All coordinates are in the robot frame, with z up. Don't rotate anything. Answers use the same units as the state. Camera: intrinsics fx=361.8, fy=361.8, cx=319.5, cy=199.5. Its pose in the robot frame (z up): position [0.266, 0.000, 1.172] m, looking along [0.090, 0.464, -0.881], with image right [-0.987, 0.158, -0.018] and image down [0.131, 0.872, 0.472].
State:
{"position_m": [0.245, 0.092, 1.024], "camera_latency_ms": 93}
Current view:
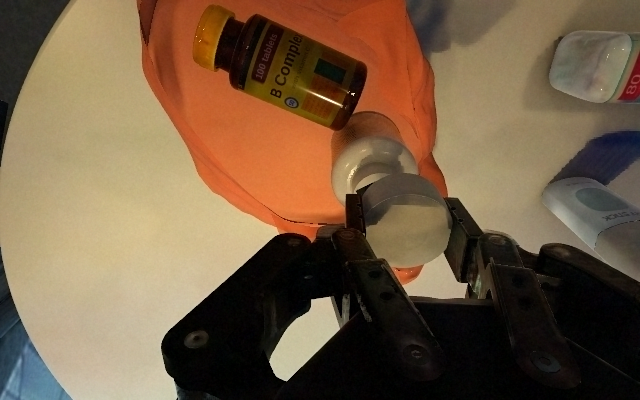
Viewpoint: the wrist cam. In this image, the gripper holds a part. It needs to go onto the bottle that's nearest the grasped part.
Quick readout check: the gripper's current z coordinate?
1.024

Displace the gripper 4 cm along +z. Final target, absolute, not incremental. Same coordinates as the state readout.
[0.245, 0.092, 1.064]
